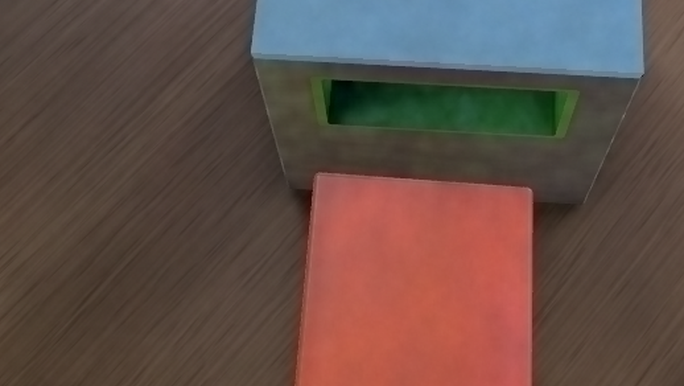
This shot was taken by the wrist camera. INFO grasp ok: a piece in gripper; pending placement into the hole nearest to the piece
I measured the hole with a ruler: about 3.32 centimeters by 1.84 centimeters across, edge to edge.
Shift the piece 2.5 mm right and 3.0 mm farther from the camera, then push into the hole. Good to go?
Not yet. Roll the piece 3.7° counterclockwise, as seen from its rear end. Then make that move, and slide it straight in.

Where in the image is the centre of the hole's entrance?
[442, 108]

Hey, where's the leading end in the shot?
[420, 194]

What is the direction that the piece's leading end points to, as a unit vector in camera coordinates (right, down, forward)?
[0.05, -0.87, 0.49]

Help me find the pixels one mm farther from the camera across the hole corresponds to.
2.4

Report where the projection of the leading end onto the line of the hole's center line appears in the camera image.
[438, 201]

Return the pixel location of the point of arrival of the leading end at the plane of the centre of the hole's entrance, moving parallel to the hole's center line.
[425, 100]

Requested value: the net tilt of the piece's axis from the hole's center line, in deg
0.9
